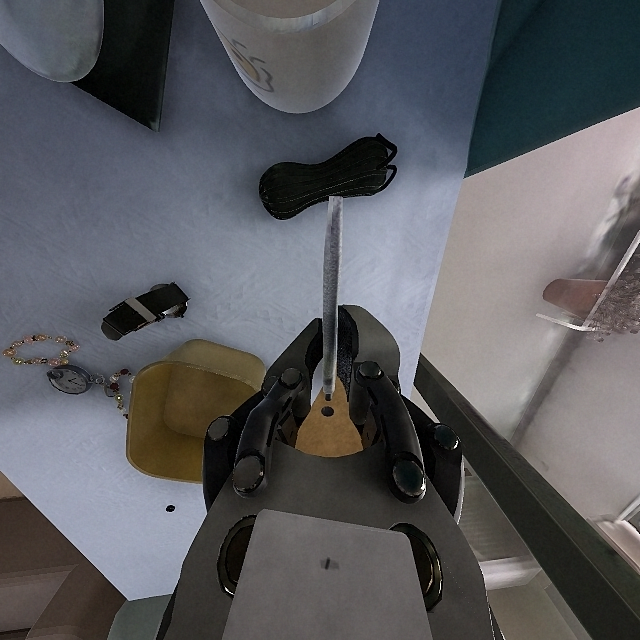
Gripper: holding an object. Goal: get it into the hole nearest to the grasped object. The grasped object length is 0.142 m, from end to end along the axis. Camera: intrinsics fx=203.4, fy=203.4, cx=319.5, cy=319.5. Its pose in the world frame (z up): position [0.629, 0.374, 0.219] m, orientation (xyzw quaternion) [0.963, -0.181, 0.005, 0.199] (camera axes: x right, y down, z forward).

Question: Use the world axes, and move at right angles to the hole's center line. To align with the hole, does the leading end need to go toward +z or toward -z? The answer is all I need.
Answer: +z
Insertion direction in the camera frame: [-0.04, 0.92, 0.38]
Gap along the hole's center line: 10.7 mm
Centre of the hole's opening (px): (327, 411)

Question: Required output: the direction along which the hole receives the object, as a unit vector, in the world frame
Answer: [-0.39, -0.92, 0.00]
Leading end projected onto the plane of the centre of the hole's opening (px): (327, 407)
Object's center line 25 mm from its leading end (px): (329, 376)

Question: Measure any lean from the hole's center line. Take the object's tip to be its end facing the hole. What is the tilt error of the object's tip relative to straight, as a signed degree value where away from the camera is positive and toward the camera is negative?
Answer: +9°

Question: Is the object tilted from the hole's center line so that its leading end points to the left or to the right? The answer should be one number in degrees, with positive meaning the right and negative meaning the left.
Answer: +1

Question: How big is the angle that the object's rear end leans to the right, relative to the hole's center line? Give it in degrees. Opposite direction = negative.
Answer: -1
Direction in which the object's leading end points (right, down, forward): [0.00, 0.85, 0.52]

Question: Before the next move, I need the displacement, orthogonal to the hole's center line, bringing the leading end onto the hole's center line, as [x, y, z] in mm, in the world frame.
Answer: [-0.4, 0.2, 3.7]
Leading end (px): (328, 398)

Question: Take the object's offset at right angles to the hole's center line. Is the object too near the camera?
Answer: No
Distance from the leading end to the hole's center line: 3.8 mm
